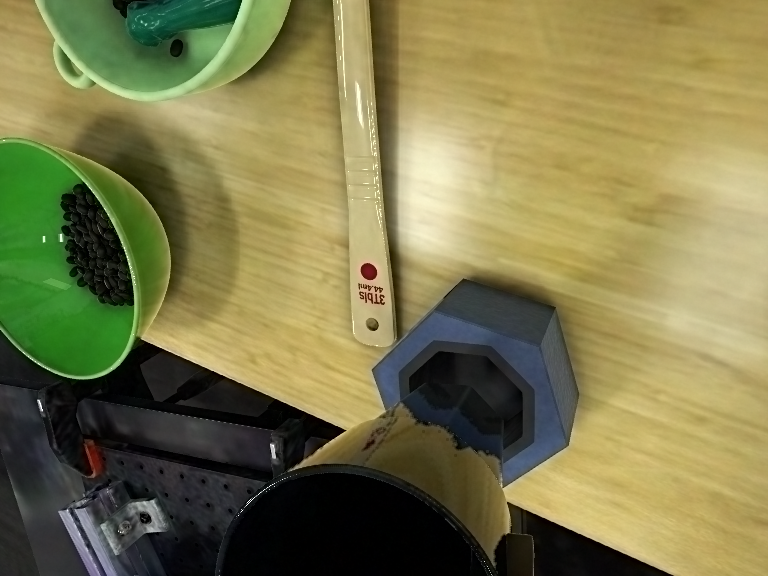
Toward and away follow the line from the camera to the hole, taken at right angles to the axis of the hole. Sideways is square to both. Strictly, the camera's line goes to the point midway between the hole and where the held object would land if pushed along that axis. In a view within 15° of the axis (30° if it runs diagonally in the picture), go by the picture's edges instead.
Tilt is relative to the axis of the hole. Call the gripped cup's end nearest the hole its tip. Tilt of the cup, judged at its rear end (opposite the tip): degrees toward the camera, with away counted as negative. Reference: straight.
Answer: 15°

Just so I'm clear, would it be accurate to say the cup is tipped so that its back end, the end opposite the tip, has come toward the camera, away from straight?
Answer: Yes

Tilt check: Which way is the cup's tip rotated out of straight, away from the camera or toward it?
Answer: The tip is rotated 15° away from the camera.
